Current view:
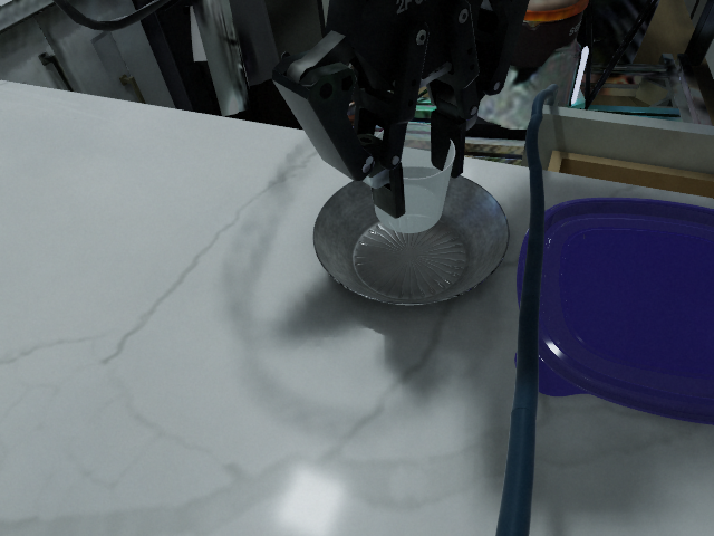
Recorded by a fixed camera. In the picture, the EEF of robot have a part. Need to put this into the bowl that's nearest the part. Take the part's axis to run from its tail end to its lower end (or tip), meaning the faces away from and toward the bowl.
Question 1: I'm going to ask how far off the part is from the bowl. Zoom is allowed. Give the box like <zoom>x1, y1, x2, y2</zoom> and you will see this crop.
<zoom>190, 70, 610, 490</zoom>
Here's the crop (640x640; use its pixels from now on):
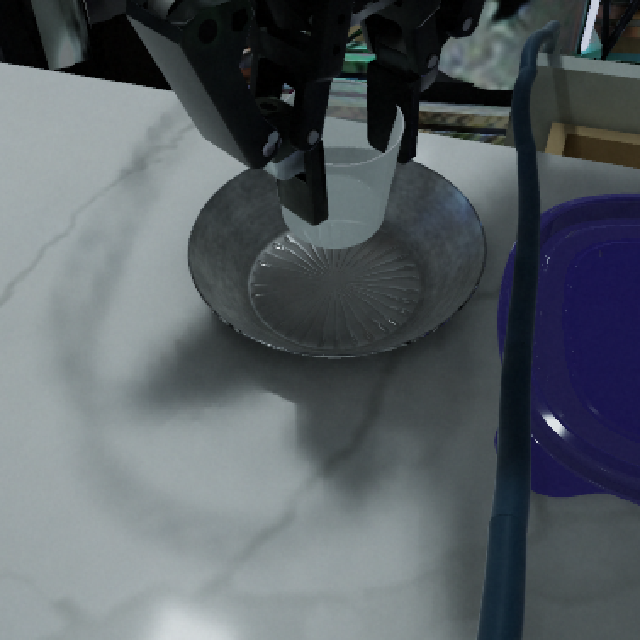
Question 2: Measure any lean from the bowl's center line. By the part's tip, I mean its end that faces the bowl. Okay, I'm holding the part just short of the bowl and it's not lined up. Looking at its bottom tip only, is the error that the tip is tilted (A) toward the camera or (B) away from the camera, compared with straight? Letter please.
B
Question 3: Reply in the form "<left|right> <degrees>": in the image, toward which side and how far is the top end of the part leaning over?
right 3.5
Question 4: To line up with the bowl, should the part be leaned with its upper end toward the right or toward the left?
Its upper end should be leaned toward the left.
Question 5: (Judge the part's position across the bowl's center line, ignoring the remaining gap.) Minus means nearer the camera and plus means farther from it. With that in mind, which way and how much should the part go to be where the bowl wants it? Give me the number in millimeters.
+9.2 mm
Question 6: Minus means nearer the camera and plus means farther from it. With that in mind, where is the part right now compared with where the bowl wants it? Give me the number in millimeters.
-9.2 mm
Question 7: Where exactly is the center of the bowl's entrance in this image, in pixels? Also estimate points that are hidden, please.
(333, 237)
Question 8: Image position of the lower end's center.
(332, 210)
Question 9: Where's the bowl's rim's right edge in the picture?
(482, 234)
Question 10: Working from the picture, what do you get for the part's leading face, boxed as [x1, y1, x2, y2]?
[281, 173, 383, 250]
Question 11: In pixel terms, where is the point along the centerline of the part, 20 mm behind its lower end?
(335, 176)
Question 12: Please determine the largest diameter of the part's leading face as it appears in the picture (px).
102 px
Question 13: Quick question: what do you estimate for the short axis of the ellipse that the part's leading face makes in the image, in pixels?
76 px
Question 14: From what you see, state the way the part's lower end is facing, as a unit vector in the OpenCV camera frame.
[0.03, 0.58, 0.82]
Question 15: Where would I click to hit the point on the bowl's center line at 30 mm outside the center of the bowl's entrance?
(333, 186)
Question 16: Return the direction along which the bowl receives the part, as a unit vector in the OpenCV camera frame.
[0.09, 0.66, 0.75]
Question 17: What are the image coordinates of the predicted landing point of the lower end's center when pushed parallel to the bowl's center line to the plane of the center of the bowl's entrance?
(333, 252)
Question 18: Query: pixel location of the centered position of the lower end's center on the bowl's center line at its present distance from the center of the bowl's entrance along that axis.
(333, 195)
